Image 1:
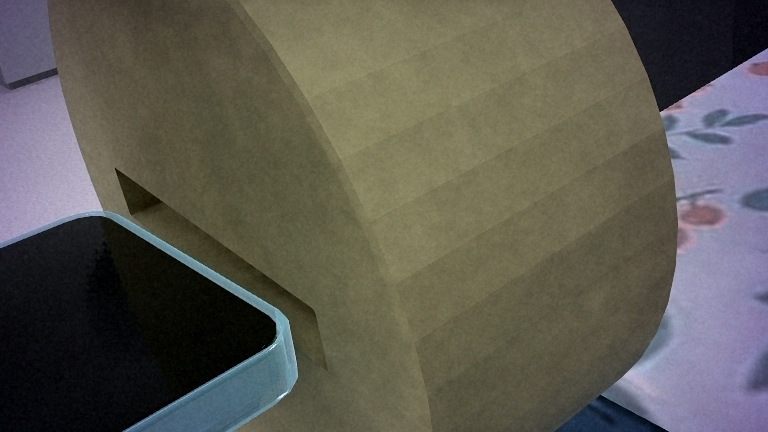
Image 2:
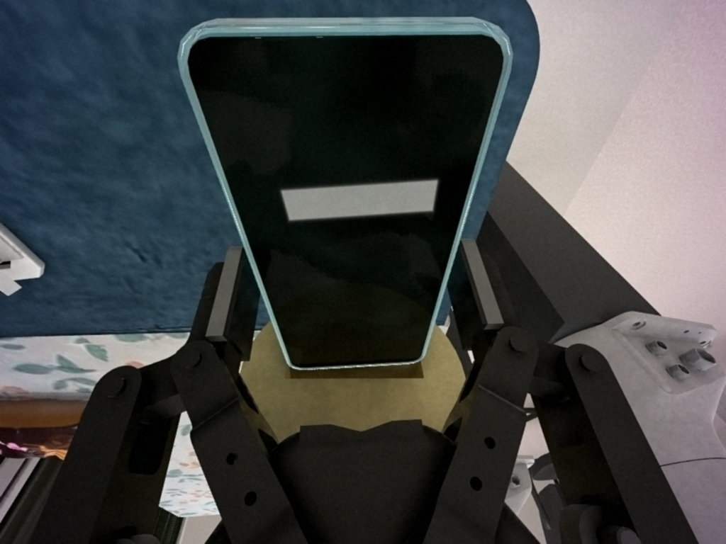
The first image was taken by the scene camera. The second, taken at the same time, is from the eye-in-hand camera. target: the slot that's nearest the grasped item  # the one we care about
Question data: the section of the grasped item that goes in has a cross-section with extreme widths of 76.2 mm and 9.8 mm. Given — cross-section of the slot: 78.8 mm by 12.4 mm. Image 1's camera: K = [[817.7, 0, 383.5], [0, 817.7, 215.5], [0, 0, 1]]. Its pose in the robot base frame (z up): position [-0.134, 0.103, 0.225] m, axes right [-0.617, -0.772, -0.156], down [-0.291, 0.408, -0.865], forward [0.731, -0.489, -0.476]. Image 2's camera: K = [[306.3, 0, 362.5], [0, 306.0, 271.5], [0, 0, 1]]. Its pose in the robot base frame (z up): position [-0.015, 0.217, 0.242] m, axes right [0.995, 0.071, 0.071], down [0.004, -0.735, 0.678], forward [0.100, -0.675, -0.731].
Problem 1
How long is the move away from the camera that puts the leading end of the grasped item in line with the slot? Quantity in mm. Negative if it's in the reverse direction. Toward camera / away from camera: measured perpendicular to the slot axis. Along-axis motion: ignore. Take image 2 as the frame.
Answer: -4.2
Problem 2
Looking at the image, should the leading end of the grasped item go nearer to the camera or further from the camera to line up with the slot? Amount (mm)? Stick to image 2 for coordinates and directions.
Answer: Nearer, 4.2 mm
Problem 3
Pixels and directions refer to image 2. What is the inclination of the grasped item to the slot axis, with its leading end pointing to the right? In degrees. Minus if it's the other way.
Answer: +4
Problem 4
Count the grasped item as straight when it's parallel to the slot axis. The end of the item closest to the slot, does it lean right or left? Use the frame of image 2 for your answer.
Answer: It leans right.
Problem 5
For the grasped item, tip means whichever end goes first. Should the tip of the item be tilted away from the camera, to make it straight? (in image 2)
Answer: No
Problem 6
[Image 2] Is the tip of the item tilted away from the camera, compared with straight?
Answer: Yes
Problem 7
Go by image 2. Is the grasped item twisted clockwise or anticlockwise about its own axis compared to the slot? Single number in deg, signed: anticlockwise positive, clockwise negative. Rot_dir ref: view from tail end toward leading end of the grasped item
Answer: +1
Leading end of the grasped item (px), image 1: (193, 276)
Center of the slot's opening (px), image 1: (203, 253)
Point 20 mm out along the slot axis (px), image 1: (104, 301)
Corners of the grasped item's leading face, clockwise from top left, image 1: (109, 207), (295, 317), (305, 367), (120, 246)
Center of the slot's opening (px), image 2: (355, 368)
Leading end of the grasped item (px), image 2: (356, 359)
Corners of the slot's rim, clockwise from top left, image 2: (287, 358), (420, 359), (424, 378), (284, 378)
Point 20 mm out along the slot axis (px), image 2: (357, 348)
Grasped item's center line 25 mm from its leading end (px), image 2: (355, 336)
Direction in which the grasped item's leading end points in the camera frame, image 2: [0.00, 0.69, 0.72]
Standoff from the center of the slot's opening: 3.0 mm
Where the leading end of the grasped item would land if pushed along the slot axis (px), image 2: (356, 362)
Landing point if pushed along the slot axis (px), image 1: (207, 269)
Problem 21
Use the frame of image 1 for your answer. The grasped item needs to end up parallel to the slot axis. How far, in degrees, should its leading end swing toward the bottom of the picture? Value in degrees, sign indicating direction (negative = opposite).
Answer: -1
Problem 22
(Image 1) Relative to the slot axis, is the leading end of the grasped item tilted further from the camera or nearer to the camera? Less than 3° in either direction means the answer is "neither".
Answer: Further
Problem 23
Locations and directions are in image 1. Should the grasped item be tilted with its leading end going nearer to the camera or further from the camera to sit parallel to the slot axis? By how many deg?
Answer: Nearer, 5°
